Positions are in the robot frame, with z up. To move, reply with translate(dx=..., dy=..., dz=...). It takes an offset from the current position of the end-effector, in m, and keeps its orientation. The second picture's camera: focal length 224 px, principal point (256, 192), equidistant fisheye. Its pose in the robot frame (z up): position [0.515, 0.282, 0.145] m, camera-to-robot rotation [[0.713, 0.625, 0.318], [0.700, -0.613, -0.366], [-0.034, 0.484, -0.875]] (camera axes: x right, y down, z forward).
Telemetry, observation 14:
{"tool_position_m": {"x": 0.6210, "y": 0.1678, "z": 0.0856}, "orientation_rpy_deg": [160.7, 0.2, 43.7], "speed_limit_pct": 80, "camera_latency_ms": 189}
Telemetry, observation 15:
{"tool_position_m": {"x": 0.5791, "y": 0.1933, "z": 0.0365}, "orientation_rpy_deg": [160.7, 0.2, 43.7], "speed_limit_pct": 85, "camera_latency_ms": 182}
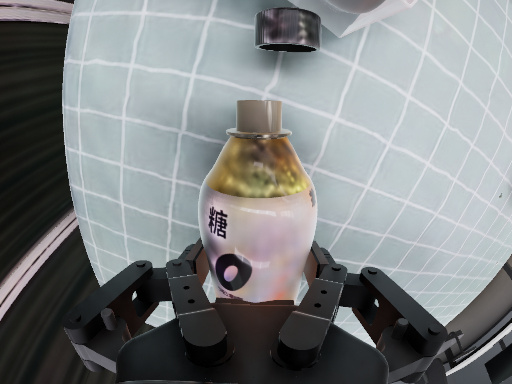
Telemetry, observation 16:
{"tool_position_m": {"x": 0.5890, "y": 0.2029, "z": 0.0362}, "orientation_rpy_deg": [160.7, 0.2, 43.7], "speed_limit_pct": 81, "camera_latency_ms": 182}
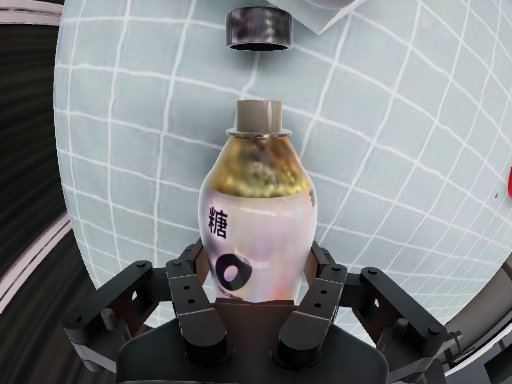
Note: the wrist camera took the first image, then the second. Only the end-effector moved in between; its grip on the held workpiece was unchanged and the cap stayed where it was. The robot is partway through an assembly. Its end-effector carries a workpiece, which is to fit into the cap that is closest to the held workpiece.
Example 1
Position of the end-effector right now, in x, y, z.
{"x": 0.5890, "y": 0.2029, "z": 0.0362}
